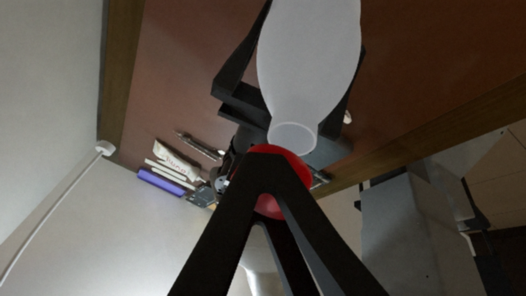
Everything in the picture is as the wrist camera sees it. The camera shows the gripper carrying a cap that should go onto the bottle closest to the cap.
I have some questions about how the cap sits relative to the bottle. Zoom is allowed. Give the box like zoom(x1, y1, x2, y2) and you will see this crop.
zoom(210, 80, 360, 230)
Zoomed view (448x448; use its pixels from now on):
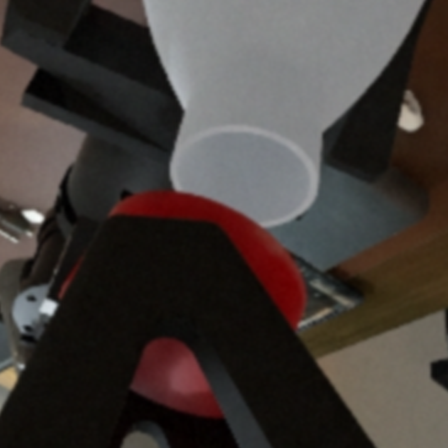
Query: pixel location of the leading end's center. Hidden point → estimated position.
[202, 268]
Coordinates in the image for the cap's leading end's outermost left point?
[106, 229]
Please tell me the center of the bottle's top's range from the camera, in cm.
11.3 cm
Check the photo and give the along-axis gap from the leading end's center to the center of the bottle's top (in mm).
20.3 mm
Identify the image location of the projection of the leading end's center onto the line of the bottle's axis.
[222, 280]
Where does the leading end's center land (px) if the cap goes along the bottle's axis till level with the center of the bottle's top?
[223, 169]
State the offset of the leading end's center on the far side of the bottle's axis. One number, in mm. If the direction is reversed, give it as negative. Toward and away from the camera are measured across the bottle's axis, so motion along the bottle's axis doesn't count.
-2.0
